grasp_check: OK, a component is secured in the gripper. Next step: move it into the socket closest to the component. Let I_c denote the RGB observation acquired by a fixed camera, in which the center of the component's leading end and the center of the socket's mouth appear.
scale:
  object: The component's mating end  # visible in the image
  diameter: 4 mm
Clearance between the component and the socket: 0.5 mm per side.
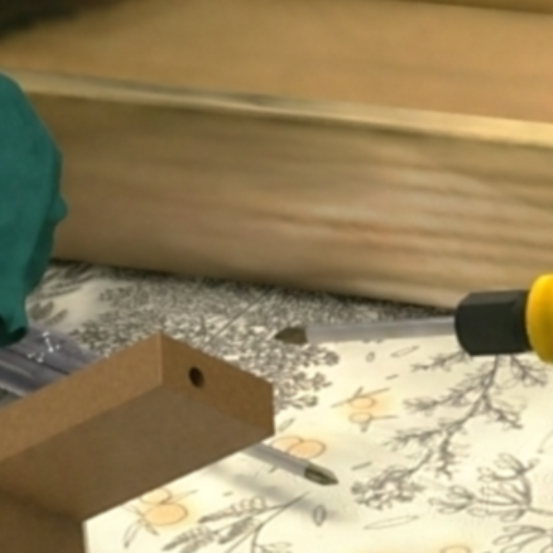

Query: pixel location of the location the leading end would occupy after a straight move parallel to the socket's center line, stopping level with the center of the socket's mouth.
(201, 371)
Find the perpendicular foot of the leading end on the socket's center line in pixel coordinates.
(270, 343)
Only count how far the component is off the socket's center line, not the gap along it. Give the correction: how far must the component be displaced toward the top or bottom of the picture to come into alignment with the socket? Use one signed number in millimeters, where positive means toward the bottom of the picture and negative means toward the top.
+0.8 mm
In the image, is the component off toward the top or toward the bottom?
Top
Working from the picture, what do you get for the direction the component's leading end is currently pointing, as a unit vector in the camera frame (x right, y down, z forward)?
[-0.88, 0.04, 0.47]
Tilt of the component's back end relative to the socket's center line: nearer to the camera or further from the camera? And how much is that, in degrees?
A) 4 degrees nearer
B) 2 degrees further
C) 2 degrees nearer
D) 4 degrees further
D
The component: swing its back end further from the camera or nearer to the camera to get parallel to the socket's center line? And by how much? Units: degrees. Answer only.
nearer, 4 degrees
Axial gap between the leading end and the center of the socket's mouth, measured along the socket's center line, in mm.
21.6 mm
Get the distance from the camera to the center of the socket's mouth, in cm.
73.8 cm
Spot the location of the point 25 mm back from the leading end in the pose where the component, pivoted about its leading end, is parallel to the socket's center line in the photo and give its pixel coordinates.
(362, 294)
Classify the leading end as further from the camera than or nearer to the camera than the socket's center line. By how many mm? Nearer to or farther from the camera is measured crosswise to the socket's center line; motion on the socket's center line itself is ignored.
further, 2.5 mm
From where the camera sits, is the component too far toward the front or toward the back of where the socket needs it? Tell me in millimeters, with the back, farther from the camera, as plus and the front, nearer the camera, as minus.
+2.5 mm
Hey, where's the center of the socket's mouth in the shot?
(196, 377)
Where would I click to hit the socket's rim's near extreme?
(190, 380)
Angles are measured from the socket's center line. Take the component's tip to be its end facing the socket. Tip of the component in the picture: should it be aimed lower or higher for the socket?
lower
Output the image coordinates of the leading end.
(274, 336)
